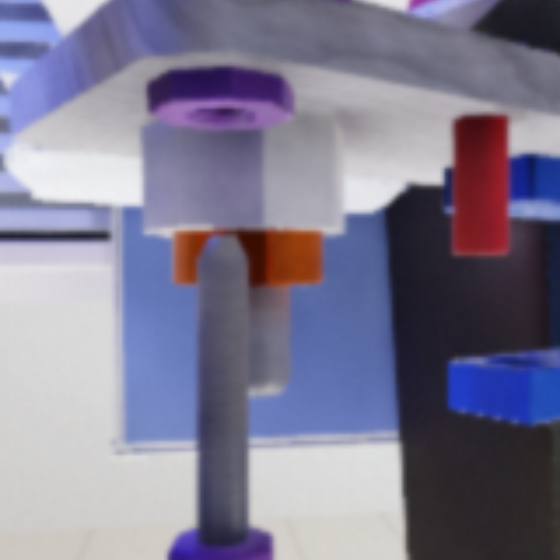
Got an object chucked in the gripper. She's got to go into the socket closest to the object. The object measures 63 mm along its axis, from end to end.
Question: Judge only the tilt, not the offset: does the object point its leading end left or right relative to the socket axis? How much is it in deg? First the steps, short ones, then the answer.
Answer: Leading end at (222, 236)
30 mm back along its center line: (222, 455)
If it were straight, that would be at (224, 453)
The difference has a component of 2.3 px left
At about 7.32 px/mm, that's 2.3 / 7.32 = 0.3 mm
Its rear end leans asin(0.3 / 30) = 1° that way, so its leading end points right
Answer: Right, 1°
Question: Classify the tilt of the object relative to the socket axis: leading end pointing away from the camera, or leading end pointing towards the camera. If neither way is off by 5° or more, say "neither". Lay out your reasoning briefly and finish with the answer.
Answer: Leading end at (222, 236)
30 mm back along its center line: (222, 455)
If it were straight, that would be at (224, 453)
The difference has a component of 1.4 px towards the camera
At about 1.8 px/mm, that's 1.4 / 1.8 = 0.8 mm
Its rear end leans asin(0.8 / 30) = 2° that way, so its leading end points away from the camera
Answer: neither
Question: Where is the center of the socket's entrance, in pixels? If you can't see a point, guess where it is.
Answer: (222, 116)
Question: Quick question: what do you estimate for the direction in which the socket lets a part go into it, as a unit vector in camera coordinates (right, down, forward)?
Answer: [-0.01, -1.00, -0.03]
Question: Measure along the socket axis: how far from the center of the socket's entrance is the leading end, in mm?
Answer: 15.9 mm
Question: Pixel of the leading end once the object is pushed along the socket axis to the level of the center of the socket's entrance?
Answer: (221, 119)
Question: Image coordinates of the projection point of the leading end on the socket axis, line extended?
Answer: (223, 235)
